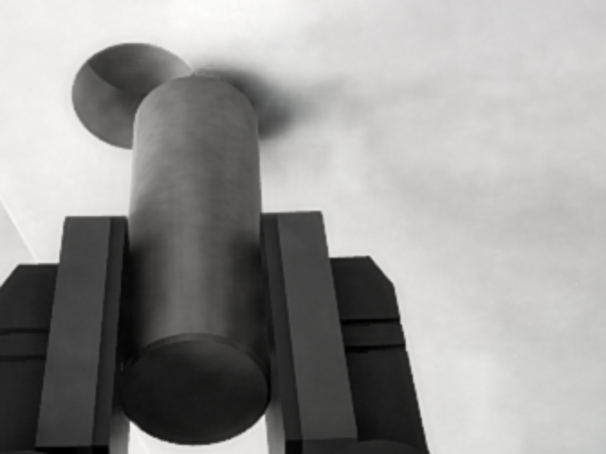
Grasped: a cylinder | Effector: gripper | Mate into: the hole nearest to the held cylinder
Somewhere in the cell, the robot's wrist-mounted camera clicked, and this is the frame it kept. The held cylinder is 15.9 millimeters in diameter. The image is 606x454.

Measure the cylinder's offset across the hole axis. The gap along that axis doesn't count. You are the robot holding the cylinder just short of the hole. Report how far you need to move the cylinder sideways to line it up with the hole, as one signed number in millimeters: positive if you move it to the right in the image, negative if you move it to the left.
-7.9 mm
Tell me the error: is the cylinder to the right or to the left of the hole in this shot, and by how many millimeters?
To the right, 7.9 millimeters
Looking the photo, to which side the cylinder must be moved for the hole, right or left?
Left
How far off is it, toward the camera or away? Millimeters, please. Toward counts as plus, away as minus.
-1.1 mm
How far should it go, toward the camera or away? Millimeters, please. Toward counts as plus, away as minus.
+1.1 mm
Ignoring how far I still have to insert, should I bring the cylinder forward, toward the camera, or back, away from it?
I should bring it forward.
